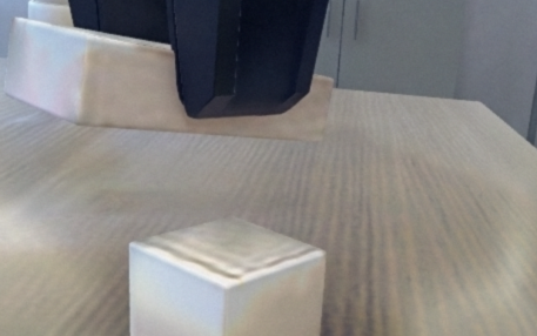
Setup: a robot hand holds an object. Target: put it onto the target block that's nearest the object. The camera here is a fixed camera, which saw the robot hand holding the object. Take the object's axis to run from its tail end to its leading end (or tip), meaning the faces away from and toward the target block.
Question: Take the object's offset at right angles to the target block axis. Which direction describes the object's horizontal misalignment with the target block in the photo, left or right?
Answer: Left
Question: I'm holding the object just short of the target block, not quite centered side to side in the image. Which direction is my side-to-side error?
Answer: Leftward.
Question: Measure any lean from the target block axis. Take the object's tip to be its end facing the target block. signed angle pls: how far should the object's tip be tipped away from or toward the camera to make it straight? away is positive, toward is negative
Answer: +4.7°
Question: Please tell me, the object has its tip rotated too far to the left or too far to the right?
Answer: Too far to the left.
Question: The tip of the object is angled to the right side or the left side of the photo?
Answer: It is angled to the left side.
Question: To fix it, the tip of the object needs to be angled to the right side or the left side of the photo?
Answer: It needs to be angled to the right side.
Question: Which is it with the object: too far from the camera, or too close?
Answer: Too far from the camera, 15.2 mm.
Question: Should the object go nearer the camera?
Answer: Yes
